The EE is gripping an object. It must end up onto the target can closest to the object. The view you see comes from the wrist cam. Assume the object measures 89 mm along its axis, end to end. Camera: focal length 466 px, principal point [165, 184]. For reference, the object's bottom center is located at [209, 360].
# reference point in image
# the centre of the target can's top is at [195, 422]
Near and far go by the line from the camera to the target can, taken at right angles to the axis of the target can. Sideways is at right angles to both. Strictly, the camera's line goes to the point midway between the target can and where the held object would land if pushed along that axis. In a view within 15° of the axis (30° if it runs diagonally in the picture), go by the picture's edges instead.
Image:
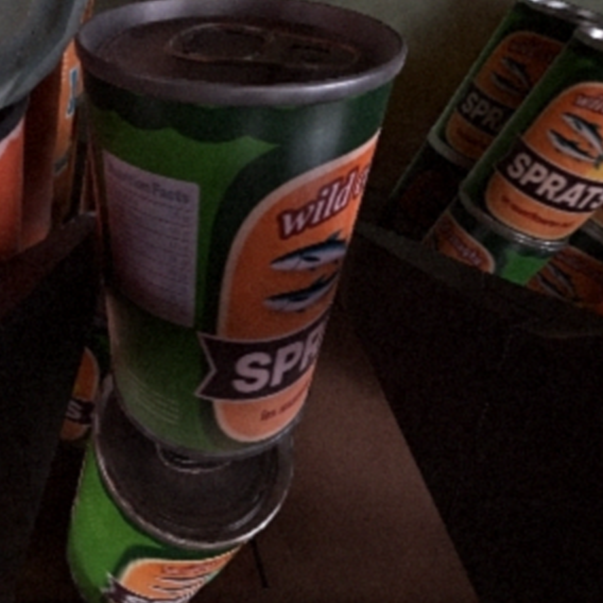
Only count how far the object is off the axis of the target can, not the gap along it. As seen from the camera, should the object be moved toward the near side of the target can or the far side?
near
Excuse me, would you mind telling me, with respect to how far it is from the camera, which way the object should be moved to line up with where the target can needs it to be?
Nearer the camera
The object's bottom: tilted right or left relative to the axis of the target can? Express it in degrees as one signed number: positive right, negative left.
+13
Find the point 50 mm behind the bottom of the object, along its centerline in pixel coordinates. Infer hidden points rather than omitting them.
[220, 213]
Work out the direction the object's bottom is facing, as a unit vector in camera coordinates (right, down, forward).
[0.00, 0.83, 0.55]
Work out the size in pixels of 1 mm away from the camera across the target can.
3.6
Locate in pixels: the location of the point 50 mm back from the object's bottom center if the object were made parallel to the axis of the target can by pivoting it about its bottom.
[272, 228]
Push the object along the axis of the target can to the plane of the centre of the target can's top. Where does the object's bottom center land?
[201, 377]
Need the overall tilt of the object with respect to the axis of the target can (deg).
13°
